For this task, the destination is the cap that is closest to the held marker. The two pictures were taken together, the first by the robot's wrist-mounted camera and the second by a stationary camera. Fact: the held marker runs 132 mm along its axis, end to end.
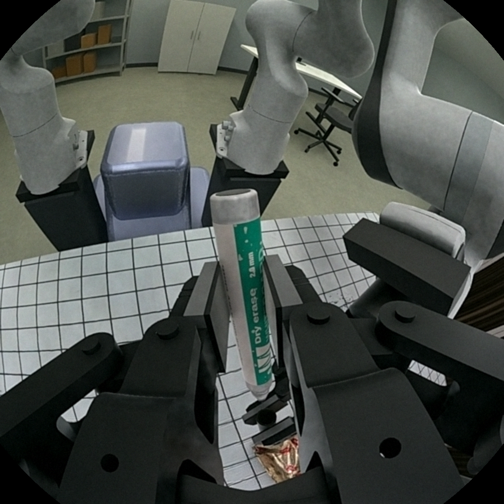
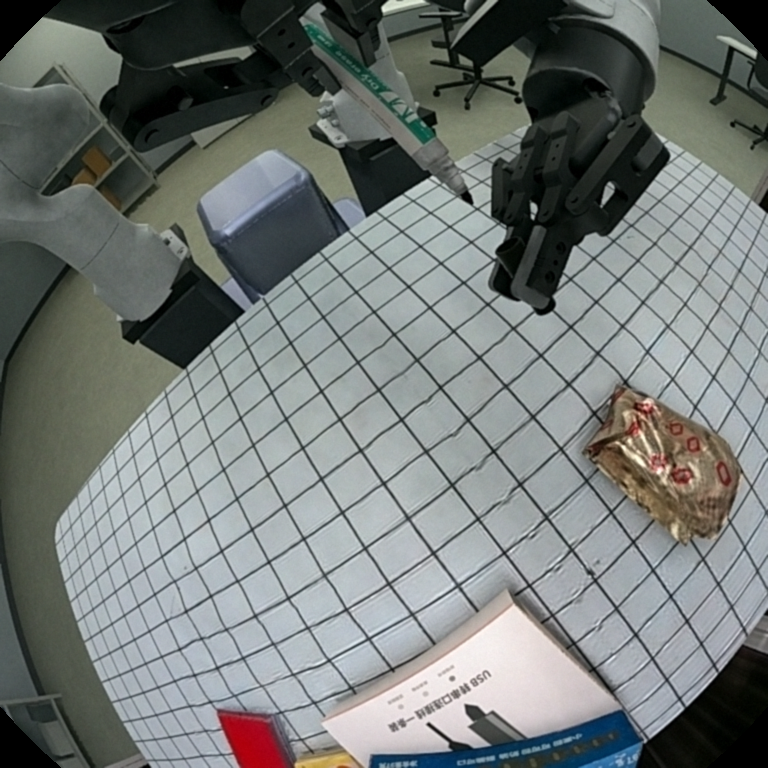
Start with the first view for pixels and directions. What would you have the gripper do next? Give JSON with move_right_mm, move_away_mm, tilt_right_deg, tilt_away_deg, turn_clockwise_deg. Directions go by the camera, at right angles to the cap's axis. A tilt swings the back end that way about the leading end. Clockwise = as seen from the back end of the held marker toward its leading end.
{"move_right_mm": 2.1, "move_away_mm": -2.3, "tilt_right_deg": 1, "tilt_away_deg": -2, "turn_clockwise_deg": 0}
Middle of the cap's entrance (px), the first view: (266, 416)
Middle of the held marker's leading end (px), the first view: (261, 401)
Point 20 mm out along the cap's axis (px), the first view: (265, 407)
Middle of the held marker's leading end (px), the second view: (472, 204)
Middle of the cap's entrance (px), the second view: (507, 245)
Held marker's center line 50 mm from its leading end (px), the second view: (405, 126)
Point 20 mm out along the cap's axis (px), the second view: (485, 213)
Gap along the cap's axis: 0.0267 m
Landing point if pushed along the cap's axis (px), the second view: (502, 246)
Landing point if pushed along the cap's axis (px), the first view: (263, 414)
